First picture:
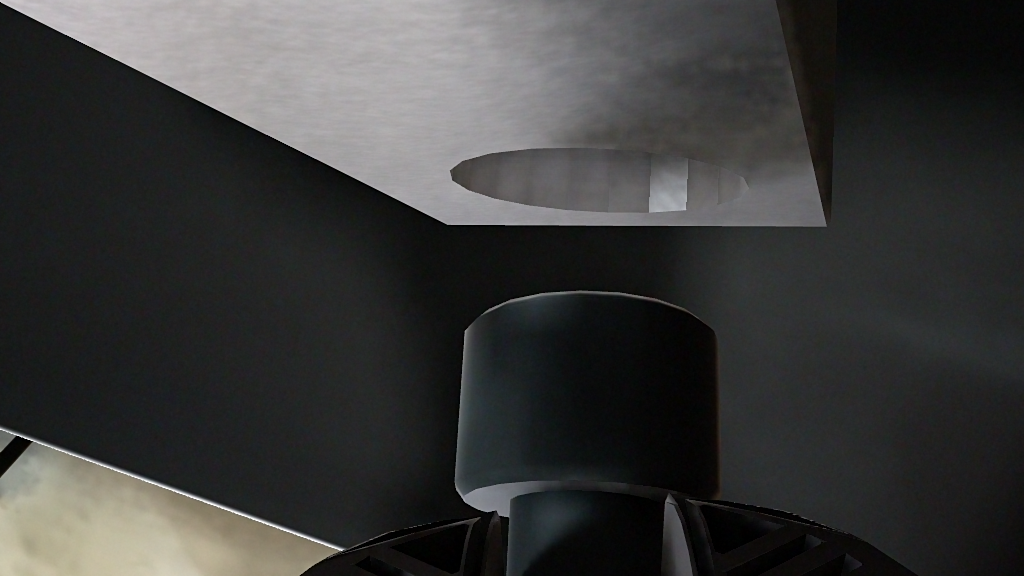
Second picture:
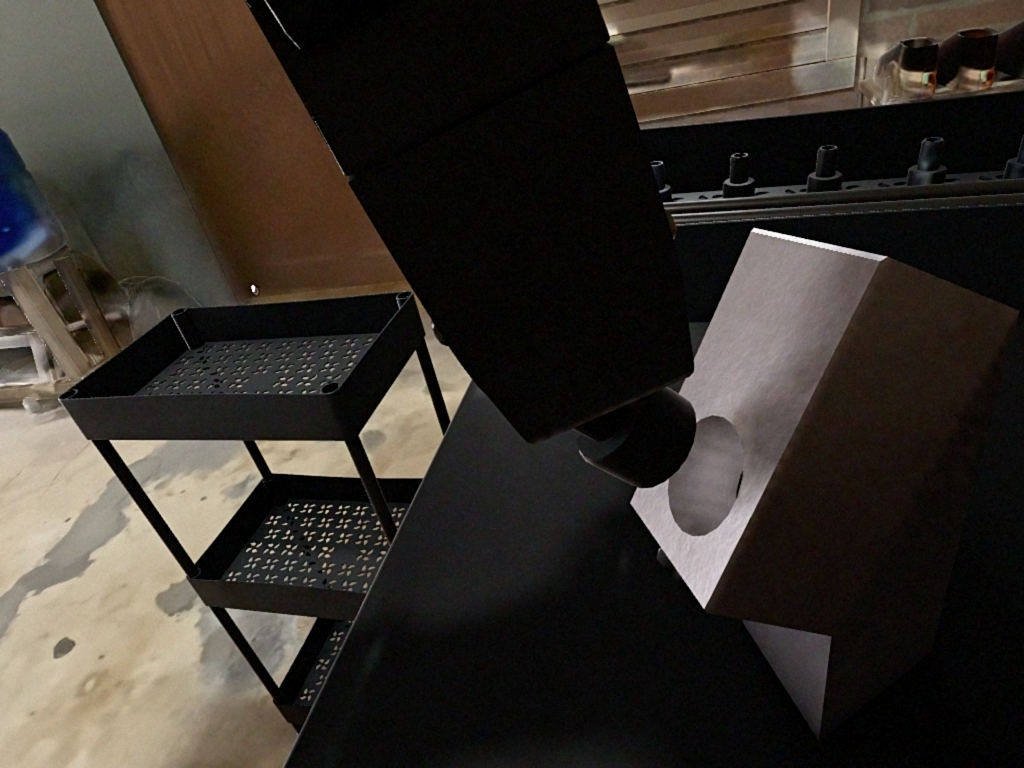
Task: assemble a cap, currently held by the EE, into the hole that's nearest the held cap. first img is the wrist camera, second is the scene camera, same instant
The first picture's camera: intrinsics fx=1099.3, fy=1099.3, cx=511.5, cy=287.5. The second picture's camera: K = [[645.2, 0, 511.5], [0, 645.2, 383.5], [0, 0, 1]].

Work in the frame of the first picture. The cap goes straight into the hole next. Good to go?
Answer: No. Swing the cap's back end 15° to the far side, pivoting on its leading end. Move the cap 5 mm to the far side. Then push it straight in.
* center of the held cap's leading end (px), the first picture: [590, 331]
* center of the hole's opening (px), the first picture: [597, 184]
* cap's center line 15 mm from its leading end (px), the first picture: [586, 518]
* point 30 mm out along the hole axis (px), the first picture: [578, 536]
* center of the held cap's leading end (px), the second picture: [660, 442]
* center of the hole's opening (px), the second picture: [702, 474]
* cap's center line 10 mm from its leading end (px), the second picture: [623, 421]
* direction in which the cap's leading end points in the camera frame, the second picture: [0.80, 0.43, 0.41]
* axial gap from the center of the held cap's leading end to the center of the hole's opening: 13 mm
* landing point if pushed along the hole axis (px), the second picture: [715, 457]
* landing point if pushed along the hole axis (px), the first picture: [599, 171]

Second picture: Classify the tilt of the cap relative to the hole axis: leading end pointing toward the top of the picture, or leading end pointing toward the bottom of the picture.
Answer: down
